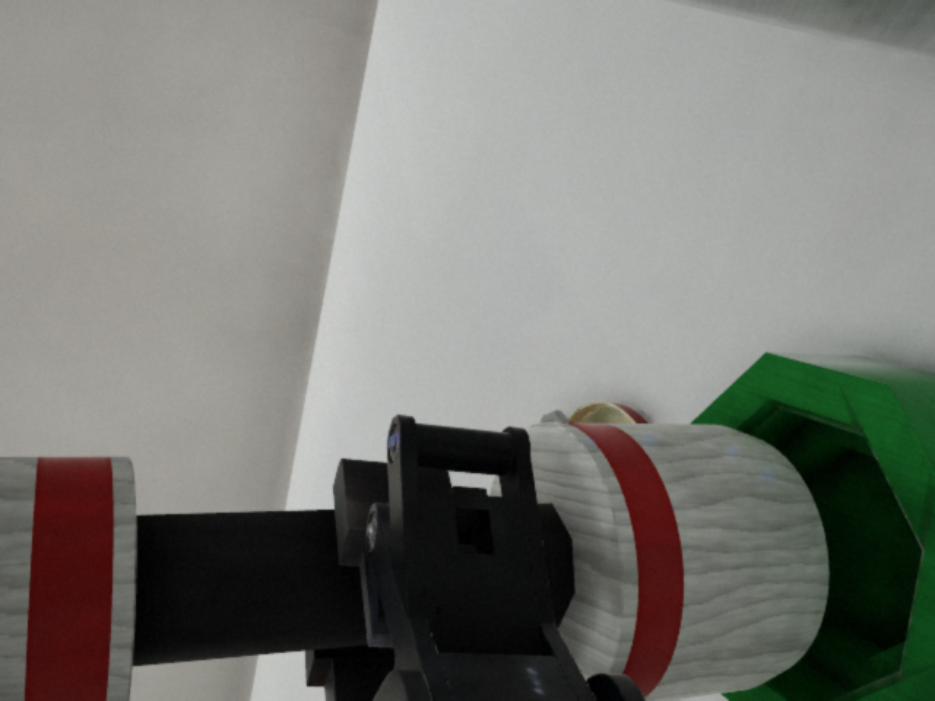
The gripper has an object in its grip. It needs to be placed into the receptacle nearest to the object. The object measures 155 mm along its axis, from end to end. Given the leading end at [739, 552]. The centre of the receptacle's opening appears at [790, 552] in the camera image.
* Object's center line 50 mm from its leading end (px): [524, 565]
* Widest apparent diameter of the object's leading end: 248 px
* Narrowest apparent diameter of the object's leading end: 160 px
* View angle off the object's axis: 50°
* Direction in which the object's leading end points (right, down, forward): [0.91, 0.04, 0.41]
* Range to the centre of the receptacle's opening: 19.9 cm
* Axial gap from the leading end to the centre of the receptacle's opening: 5.5 mm
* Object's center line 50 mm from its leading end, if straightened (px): [526, 569]
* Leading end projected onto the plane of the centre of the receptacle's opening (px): [760, 550]

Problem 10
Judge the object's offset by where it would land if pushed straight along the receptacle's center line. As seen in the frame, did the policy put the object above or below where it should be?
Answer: Above

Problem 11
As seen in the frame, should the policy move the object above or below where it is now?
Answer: Below

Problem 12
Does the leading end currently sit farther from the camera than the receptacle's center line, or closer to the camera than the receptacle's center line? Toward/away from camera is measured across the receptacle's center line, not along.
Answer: Farther

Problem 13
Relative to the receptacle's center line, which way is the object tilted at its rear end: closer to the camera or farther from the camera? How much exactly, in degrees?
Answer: Farther, 1°

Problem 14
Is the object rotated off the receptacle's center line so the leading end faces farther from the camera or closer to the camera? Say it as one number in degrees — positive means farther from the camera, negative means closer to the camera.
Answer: -1

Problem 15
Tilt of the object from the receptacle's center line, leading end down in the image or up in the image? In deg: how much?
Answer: Down, 1°
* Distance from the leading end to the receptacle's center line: 8.5 mm
